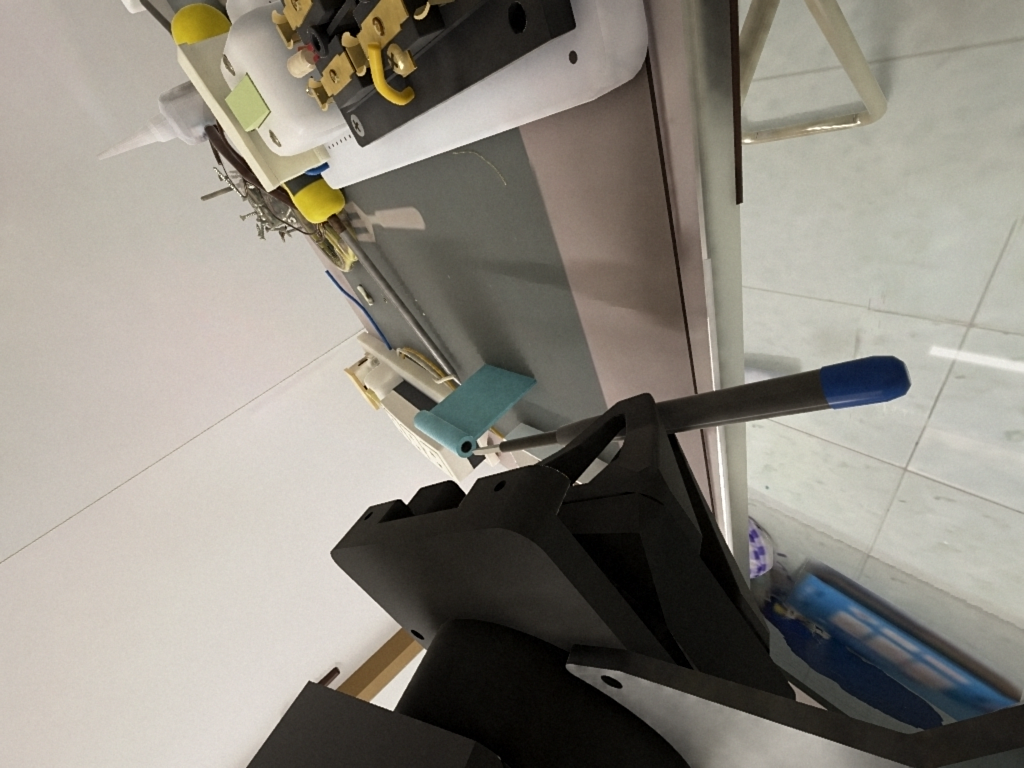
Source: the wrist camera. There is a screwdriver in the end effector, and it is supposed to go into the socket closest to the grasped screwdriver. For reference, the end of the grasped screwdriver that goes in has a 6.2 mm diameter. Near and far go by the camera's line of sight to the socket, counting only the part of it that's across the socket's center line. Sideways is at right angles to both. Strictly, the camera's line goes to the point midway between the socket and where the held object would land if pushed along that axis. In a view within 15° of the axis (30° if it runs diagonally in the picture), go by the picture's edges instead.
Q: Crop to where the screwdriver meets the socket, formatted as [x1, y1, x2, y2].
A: [430, 410, 530, 510]
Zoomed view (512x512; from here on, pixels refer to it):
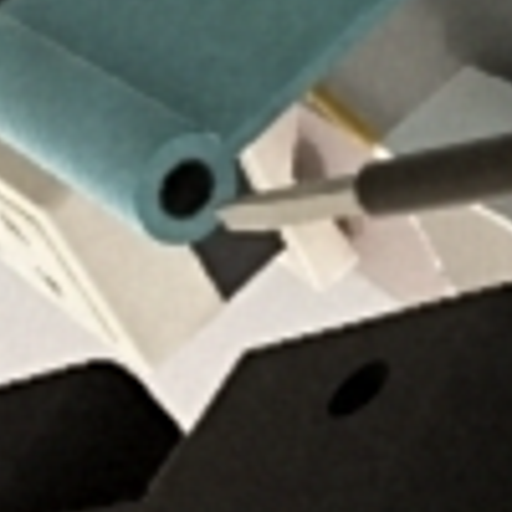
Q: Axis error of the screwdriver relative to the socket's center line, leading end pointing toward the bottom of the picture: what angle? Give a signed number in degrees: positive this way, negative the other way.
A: 22
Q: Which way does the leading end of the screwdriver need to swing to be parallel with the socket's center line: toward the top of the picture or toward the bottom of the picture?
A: up
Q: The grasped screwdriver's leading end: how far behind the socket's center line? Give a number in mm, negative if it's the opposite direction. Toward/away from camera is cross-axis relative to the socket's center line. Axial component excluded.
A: 3.9
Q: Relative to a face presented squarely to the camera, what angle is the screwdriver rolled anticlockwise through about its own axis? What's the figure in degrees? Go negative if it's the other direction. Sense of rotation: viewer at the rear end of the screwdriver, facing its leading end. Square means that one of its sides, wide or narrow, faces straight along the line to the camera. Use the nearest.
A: 36
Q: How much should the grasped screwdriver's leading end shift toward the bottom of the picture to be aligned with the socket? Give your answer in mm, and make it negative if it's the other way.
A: -0.6
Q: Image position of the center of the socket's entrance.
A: (186, 189)
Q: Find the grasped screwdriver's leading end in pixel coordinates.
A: (222, 218)
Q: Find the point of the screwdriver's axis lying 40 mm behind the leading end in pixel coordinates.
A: (445, 177)
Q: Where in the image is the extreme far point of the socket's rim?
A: (207, 202)
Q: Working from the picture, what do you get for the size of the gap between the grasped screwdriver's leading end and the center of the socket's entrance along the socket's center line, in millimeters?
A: 3.4 mm
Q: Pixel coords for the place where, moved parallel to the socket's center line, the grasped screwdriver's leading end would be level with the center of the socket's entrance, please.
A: (207, 208)
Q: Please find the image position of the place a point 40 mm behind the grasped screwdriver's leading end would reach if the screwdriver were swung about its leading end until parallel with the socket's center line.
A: (435, 351)
